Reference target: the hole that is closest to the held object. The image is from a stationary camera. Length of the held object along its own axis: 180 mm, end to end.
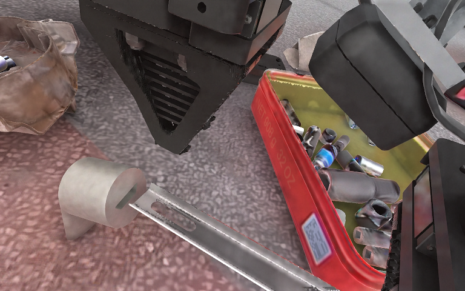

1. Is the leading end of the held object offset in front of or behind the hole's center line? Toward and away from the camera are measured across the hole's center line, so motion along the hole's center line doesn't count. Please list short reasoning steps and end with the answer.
Leading end at [140, 194], hole at [127, 197]
Gap along the axis ≈ 6.9 mm
Pushed straight in, it lands at [132, 192]
Its miss has a component of 2.3 px away from the viewer
Scale that way ≈ 0.92 px/mm
Offset = 2.3 / 0.92 = 2.5 mm
Answer: Behind
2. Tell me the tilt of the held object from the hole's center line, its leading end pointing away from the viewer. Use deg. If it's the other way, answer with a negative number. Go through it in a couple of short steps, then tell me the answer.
If it were straight, the held object would be seen about 57° from end-on
It's seen about 63° from end-on
Its tail end leans 63 - 57 = 6° away from the viewer, so its leading end points toward the viewer
Answer: -6
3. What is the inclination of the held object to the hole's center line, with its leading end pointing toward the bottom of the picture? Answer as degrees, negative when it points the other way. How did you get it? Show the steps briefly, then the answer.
Leading end at [140, 194]
50 mm back along its center line: [205, 233]
If it were straight, that would be at [211, 213]
The difference has a component of 21.0 px toward the bottom of the picture
At about 1.75 px/mm, that's 21.0 / 1.75 = 12.0 mm
Its tail end leans asin(12.0 / 50) = 14° that way, so its leading end points toward the top of the picture
Answer: -14
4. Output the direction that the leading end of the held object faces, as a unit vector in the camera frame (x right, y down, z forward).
[-0.87, -0.42, 0.27]
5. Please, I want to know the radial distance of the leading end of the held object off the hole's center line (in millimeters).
4.5 mm
